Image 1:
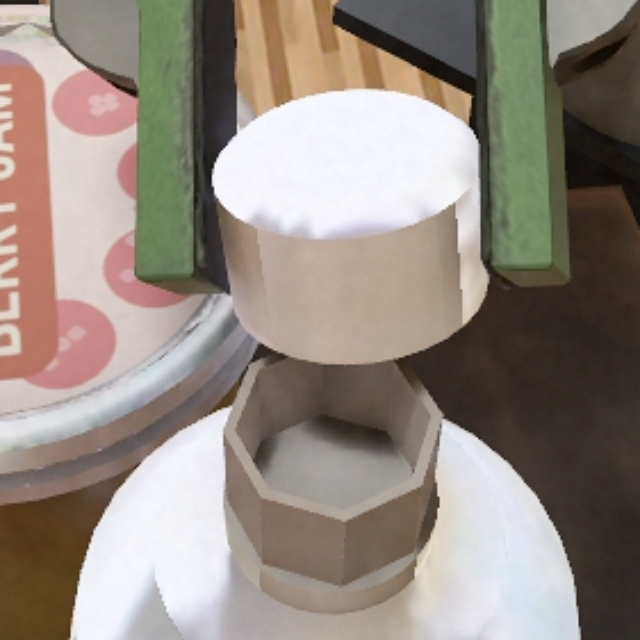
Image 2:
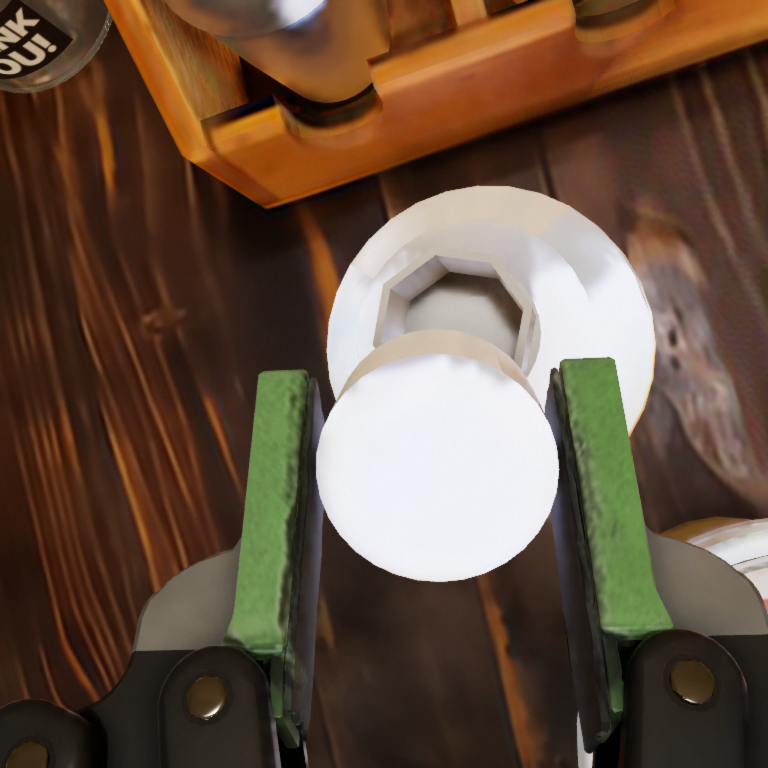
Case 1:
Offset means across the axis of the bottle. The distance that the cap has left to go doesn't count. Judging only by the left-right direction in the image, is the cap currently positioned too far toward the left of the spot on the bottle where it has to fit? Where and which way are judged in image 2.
Yes
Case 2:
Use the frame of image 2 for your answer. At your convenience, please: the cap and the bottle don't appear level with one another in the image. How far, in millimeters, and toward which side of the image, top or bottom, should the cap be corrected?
Toward the top, 17 mm
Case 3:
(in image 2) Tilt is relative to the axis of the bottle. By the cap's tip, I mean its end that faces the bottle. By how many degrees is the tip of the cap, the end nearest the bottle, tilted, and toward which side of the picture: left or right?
8.5° to the left
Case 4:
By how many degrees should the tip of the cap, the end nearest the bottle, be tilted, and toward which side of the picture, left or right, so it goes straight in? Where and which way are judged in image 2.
8.5° to the right
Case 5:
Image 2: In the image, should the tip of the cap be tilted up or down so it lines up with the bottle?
down
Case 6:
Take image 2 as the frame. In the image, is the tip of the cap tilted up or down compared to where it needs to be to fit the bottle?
up
